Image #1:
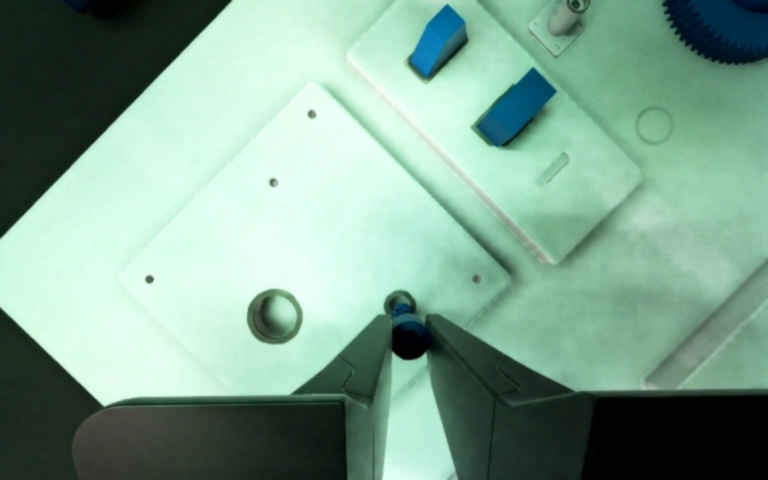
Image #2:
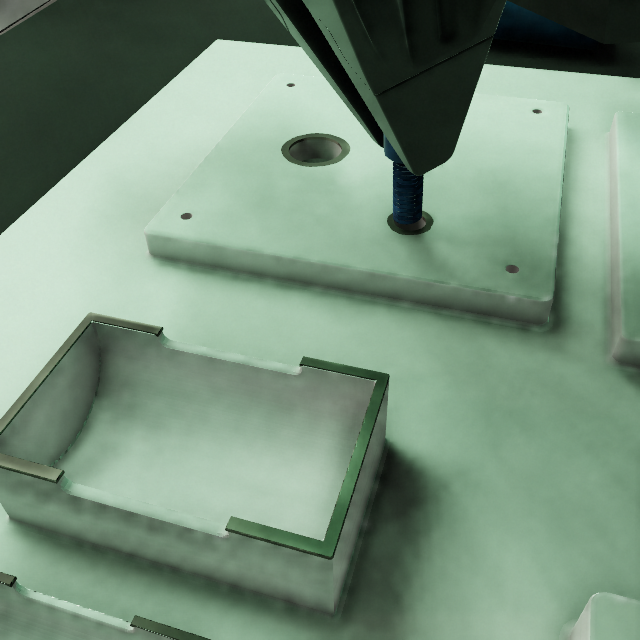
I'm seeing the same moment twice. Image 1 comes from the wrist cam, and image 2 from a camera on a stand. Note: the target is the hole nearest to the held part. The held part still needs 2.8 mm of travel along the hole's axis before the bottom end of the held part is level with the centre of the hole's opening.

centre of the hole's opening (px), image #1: x=399, y=306
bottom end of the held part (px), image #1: x=402, y=312
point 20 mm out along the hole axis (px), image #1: x=403, y=320
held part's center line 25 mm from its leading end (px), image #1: x=408, y=337
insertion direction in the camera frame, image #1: [0.00, -0.03, 1.00]
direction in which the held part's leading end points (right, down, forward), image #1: [-0.02, -0.09, 1.00]
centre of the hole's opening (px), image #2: x=410, y=221
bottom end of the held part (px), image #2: x=407, y=216
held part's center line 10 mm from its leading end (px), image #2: x=408, y=184
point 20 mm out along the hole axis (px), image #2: x=415, y=156
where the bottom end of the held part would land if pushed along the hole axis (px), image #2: x=406, y=224
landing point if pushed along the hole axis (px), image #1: x=402, y=311

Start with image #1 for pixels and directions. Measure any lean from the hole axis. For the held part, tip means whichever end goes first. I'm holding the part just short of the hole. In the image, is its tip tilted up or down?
Up

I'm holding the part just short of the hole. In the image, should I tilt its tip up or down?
Down

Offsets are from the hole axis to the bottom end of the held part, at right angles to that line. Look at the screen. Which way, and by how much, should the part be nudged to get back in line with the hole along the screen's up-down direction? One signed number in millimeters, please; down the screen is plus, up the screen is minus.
-1.7 mm

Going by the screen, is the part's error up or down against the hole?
The error is down on the screen.

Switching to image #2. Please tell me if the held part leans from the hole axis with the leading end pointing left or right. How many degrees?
right, 2°

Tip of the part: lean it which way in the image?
Left
